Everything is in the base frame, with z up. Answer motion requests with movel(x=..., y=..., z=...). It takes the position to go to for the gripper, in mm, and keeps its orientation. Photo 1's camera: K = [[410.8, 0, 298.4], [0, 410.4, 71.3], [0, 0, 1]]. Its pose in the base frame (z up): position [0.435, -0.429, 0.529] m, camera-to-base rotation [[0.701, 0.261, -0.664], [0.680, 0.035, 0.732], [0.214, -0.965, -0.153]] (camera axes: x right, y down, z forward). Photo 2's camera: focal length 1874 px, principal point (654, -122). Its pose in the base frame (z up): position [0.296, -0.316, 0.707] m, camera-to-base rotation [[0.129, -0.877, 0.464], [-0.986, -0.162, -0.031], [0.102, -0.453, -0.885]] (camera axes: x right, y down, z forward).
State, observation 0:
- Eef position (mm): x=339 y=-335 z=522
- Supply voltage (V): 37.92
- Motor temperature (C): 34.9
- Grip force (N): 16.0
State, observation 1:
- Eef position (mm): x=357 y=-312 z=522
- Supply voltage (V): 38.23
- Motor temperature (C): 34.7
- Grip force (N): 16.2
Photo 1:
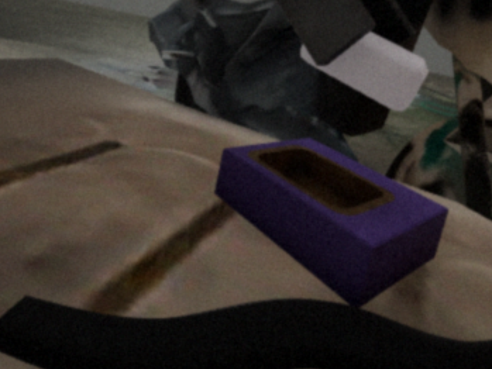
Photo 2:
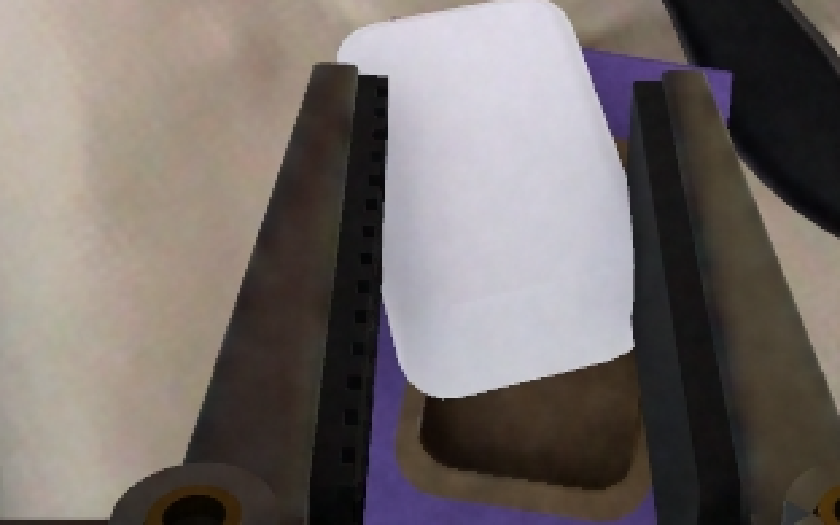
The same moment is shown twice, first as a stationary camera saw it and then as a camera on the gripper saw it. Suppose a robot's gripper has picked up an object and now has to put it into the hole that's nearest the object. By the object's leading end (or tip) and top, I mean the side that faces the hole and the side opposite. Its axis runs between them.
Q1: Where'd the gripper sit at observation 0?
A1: x=339 y=-335 z=522
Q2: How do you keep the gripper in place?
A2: movel(x=357, y=-312, z=522)
